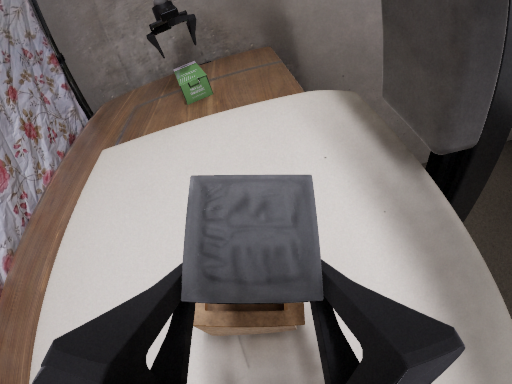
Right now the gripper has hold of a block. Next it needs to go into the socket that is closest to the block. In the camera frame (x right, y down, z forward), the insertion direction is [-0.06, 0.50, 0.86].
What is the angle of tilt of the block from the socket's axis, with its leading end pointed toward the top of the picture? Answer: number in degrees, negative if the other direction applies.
5
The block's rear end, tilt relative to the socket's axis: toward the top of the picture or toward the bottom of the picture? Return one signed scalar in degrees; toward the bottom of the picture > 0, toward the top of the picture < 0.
5
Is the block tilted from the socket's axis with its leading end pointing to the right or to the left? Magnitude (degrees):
3° right
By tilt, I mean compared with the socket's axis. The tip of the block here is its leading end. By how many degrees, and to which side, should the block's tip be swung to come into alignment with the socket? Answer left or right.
3 degrees, left
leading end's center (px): (252, 259)
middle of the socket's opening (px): (246, 271)
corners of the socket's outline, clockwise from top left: (208, 234), (283, 234), (287, 310), (204, 310)
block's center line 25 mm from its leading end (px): (251, 250)
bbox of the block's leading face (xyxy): [206, 216, 299, 303]
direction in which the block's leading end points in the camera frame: [-0.01, 0.43, 0.90]
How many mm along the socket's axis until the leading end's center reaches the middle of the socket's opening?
Unclear when looking along the axis: roughly 18 to 37 mm. A side view would help.
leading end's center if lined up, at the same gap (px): (247, 259)
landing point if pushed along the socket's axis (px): (249, 271)
